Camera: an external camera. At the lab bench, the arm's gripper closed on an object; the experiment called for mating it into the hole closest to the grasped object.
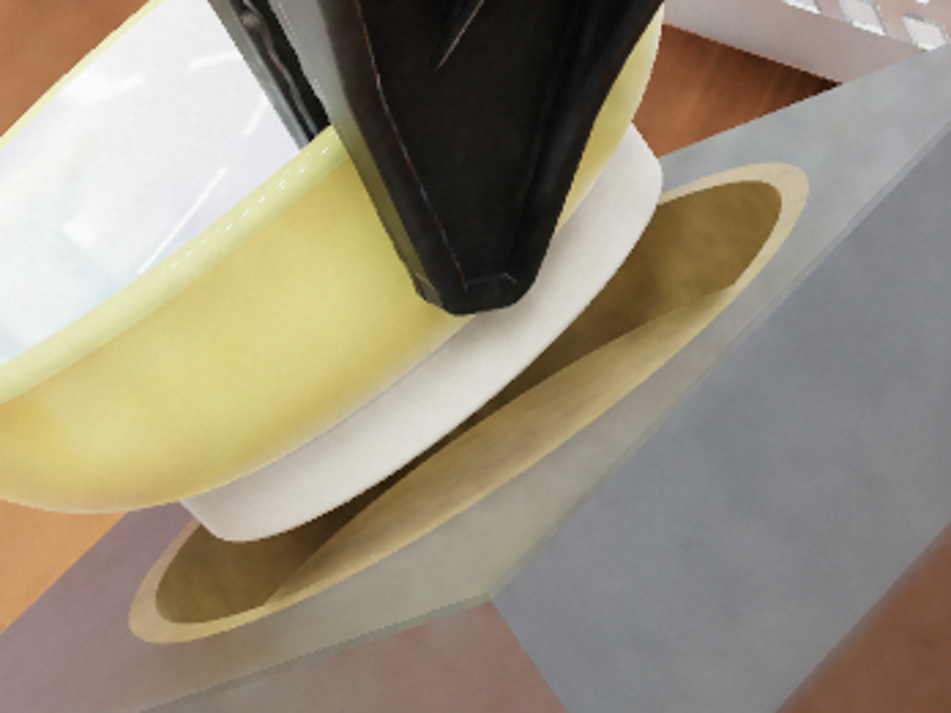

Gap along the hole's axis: 8 mm
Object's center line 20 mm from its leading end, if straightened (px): (342, 210)
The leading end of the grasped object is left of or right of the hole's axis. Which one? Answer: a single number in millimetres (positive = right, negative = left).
0
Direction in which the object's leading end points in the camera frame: [0.63, 0.75, 0.21]
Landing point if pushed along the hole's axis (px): (473, 403)
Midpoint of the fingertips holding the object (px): (379, 280)
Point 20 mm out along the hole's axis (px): (372, 262)
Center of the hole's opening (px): (466, 399)
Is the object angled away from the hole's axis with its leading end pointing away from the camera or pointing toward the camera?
Away
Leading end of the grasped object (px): (436, 349)
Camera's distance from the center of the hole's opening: 99.0 cm
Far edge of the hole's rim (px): (423, 336)
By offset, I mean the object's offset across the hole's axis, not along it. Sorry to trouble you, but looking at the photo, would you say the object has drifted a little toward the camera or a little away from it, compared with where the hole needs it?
toward
